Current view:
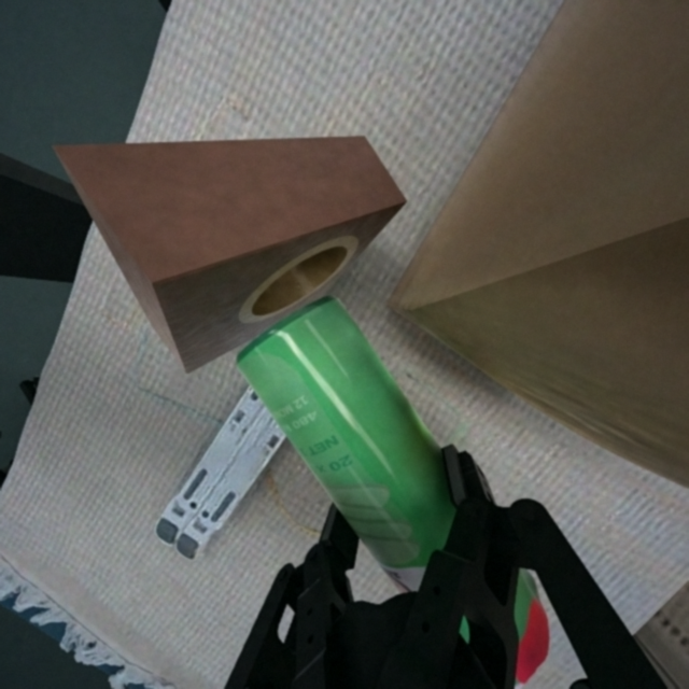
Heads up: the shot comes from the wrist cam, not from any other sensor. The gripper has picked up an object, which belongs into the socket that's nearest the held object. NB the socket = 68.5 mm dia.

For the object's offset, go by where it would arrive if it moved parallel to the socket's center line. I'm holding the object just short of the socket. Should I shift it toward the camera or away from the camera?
I should shift it away from the camera.

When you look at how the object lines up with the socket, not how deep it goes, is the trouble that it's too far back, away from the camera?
No

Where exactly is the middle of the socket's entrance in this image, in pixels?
(301, 283)

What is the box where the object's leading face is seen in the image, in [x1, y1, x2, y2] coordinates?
[234, 294, 334, 361]

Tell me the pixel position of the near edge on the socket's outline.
(295, 265)

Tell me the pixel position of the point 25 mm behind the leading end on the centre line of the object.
(312, 363)

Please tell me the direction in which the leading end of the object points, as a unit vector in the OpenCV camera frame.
[-0.57, -0.82, -0.05]

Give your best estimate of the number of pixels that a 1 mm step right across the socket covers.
1.6

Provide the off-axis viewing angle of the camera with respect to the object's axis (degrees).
82

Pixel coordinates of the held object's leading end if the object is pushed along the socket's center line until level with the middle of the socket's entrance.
(268, 300)

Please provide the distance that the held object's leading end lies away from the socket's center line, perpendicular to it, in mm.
23.8
